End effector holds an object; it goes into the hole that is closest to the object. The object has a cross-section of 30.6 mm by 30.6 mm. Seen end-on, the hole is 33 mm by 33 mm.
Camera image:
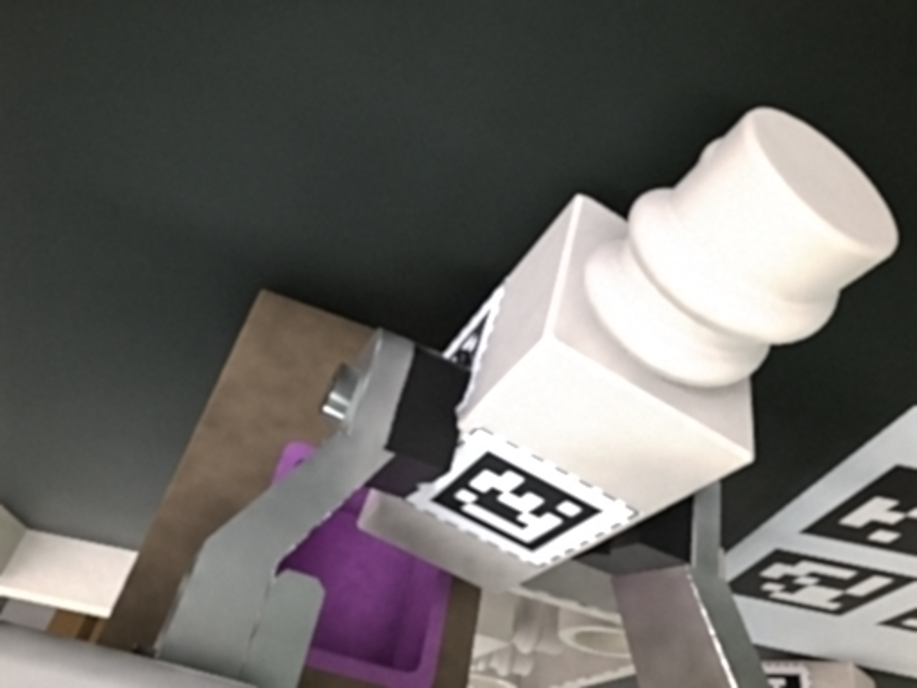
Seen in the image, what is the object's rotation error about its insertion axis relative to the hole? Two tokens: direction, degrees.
clockwise 6.8
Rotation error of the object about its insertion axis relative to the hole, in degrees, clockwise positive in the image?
+6.8
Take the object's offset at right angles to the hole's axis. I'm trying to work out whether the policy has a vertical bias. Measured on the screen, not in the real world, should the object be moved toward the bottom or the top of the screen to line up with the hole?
Bottom
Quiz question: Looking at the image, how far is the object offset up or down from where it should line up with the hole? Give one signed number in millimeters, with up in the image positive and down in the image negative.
+12 mm
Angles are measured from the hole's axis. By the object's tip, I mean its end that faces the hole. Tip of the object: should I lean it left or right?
Right.
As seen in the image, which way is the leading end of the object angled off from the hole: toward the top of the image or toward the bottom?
bottom
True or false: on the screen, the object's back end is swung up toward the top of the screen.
True
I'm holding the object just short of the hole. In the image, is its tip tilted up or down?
Down
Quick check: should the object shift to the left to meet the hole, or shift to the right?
It should shift to the left.
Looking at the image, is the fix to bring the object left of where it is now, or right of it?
The fix is to bring it left.
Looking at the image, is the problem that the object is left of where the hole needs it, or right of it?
It's right of it.
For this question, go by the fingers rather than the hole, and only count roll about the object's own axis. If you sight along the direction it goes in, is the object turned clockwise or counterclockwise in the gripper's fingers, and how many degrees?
Clockwise, 7.0 degrees
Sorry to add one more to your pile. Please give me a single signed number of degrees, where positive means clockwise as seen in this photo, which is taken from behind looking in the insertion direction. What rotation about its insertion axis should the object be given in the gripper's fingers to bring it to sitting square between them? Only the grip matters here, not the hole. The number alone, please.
-7.0
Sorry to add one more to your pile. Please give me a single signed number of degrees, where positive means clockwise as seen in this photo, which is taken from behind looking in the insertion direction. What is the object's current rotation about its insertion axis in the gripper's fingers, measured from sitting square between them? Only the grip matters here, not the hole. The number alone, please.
7.0
